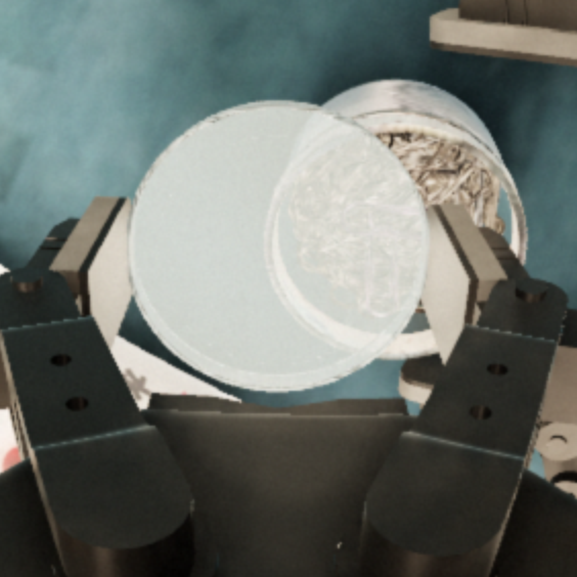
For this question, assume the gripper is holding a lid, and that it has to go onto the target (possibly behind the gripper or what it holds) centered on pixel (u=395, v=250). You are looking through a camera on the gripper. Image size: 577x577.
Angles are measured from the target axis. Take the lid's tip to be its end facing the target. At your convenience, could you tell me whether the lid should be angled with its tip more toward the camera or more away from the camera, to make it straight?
Toward
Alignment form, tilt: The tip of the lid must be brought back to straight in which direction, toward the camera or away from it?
The tip must be brought back 8° toward the camera.
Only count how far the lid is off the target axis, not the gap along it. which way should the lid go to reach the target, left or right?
right
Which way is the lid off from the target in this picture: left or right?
left
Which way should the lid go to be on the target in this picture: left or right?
right
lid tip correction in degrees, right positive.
7
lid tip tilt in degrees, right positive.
-7
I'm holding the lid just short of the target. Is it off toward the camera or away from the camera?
It's off toward the camera.
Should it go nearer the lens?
No
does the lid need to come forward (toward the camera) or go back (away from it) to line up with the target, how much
back, 0.9 mm
